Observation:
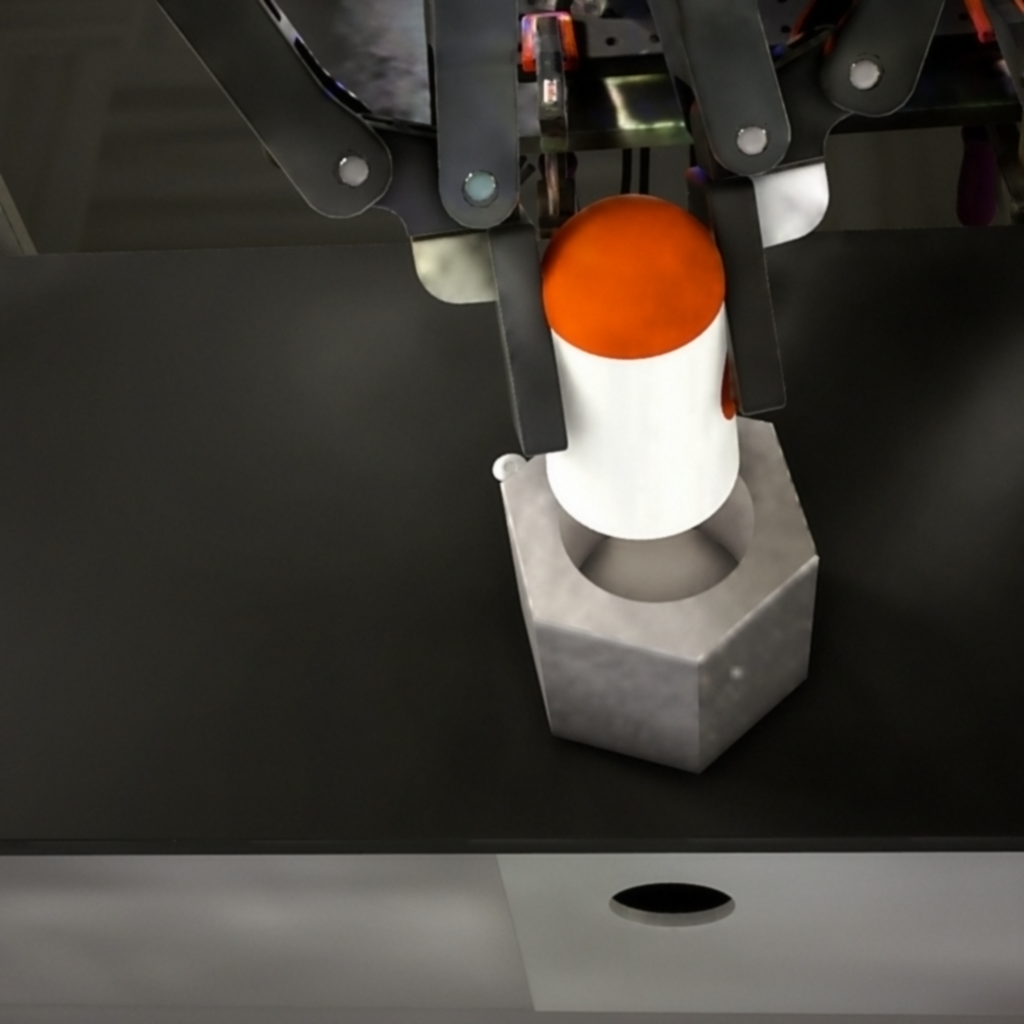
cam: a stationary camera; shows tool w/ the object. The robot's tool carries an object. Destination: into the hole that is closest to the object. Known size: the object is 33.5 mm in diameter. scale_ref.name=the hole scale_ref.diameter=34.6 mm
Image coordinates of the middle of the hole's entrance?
[656, 517]
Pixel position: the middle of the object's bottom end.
[642, 464]
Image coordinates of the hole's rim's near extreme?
[660, 602]
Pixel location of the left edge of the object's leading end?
[547, 469]
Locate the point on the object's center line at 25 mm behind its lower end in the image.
[637, 371]
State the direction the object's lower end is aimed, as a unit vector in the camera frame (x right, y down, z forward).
[0.10, 0.59, 0.80]
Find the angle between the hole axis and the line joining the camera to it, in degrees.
32
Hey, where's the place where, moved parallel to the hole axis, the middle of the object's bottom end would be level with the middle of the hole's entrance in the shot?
[644, 489]
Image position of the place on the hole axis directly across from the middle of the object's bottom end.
[654, 492]
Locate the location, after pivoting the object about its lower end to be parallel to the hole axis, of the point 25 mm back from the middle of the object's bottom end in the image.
[638, 380]
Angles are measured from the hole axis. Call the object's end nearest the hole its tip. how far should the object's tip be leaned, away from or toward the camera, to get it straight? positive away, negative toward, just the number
+4°
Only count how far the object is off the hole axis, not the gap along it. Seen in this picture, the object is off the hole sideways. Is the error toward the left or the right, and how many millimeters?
Toward the left, 1.9 mm
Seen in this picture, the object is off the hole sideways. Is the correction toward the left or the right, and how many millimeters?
Toward the right, 1.9 mm
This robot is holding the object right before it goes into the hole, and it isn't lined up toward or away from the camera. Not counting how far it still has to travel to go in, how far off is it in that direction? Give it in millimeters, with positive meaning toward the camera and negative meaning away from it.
-6.0 mm
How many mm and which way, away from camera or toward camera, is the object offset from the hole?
6.0 mm away from the camera.
